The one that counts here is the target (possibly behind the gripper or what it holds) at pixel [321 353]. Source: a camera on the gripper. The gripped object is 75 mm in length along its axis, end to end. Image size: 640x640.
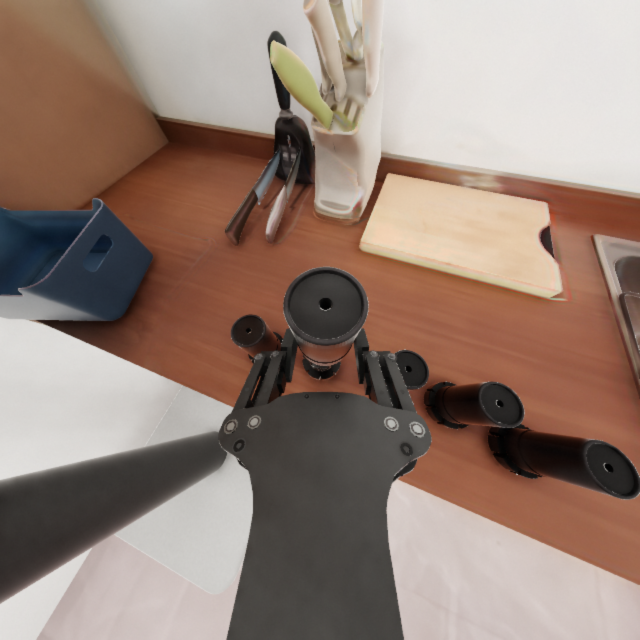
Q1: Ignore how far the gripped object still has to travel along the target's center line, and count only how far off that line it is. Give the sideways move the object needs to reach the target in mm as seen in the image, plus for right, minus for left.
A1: -3 mm

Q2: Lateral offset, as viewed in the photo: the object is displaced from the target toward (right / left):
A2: Right

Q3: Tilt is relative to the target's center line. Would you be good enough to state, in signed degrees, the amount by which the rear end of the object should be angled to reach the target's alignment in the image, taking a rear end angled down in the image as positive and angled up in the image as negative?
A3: -5°

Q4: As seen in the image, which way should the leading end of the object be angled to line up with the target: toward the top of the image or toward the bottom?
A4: bottom

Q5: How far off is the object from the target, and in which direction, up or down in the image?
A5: 11 mm down

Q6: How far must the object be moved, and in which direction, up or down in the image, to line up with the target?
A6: 11 mm up

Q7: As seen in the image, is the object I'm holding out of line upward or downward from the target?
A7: downward
